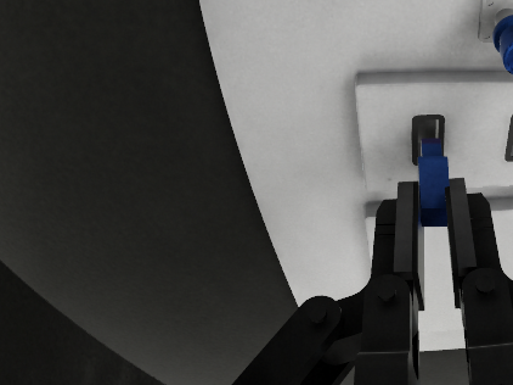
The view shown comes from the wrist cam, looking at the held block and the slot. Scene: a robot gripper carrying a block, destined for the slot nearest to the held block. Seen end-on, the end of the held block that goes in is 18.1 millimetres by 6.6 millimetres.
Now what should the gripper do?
Tilt the block's rear end 4 degrees toward the camera, pivoting on its leading end. Then guide it straight in.

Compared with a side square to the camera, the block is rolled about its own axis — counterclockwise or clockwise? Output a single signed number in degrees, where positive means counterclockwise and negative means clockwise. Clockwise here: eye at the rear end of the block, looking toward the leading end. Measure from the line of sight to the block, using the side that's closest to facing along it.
-5
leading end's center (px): (430, 156)
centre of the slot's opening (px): (428, 141)
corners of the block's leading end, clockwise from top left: (421, 138), (440, 137), (438, 173), (420, 173)
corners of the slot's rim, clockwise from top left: (417, 120), (439, 119), (437, 160), (417, 161)
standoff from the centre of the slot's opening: 8.4 mm
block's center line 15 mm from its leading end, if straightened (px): (433, 186)
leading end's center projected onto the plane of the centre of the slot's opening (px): (428, 141)
